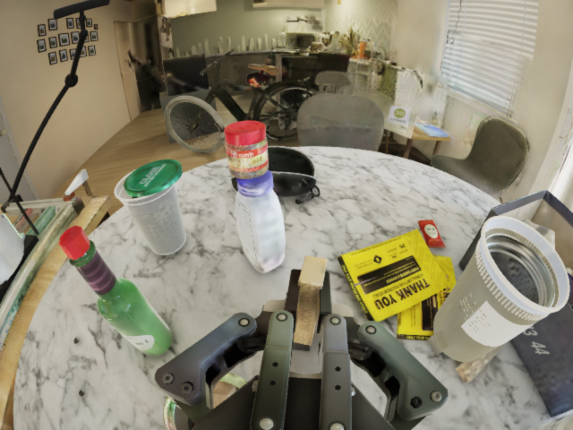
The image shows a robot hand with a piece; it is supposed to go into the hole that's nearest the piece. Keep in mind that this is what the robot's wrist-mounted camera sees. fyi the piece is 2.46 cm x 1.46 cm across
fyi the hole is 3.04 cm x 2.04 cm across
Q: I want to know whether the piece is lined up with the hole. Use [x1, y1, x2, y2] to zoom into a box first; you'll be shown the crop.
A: [210, 250, 350, 390]
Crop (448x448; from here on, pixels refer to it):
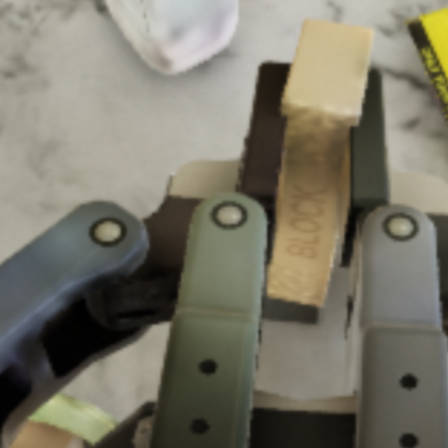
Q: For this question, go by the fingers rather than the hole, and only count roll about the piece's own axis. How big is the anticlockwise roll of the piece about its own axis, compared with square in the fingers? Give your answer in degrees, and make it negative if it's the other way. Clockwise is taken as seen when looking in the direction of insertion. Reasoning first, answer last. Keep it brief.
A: Across its bottom, its midline runs from (276, 258) to (331, 268)
Square in the fingers, that would run from (275, 261) to (331, 265)
So it's rolled about 8° clockwise
Answer: -8
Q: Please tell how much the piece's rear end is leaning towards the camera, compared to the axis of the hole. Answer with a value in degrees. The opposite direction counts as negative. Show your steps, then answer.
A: If it were straight, the piece would be seen about 24° from end-on
It's seen about 31° from end-on
Its rear end leans 31 - 24 = 7° further from the camera, so its bottom points nearer to the camera
Answer: -7
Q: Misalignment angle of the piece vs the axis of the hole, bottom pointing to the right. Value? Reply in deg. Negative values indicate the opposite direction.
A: 0
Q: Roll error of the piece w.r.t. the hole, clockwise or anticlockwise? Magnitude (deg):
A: 7° clockwise
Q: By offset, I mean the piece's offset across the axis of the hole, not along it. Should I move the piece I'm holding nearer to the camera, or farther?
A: I should move it farther.
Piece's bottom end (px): (303, 263)
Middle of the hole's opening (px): (290, 272)
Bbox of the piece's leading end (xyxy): [265, 221, 338, 308]
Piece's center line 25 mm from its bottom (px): (311, 211)
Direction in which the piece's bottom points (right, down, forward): [-0.02, 0.84, 0.54]
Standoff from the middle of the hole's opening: 17.4 mm
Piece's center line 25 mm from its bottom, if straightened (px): (309, 221)
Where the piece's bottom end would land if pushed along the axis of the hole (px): (300, 287)
